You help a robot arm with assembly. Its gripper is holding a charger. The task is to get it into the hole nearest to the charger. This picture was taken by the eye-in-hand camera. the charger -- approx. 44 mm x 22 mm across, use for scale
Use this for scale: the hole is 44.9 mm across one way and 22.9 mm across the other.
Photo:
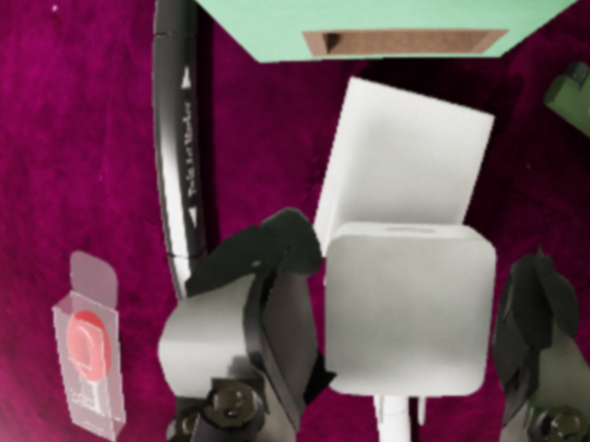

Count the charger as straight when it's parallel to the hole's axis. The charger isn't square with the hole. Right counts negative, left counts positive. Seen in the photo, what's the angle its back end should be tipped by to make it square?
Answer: -4.6°
